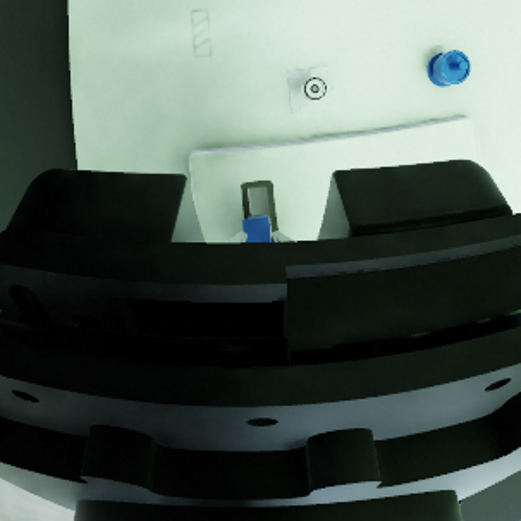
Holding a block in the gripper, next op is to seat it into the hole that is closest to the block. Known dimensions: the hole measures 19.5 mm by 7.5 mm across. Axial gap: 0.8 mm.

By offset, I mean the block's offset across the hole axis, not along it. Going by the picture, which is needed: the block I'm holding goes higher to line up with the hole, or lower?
higher
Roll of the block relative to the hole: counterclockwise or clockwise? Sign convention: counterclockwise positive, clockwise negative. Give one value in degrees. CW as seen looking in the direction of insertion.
+3
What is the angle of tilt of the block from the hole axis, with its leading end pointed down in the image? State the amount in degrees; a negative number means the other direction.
-1
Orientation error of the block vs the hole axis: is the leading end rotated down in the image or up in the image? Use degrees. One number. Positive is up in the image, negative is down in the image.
+1
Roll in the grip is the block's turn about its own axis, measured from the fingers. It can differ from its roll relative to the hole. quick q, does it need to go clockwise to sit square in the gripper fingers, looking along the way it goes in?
yes
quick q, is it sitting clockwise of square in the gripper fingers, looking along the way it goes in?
no
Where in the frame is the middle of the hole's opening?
[259, 211]
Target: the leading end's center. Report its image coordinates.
[260, 237]
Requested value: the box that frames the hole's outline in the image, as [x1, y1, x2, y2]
[247, 186, 272, 236]
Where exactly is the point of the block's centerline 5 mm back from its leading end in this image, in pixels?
[260, 241]
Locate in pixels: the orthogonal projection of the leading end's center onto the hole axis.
[259, 212]
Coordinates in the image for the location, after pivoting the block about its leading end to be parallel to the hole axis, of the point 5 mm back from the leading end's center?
[260, 240]
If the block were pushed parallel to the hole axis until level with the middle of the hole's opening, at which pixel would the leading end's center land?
[260, 236]
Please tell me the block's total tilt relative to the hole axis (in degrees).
1 deg
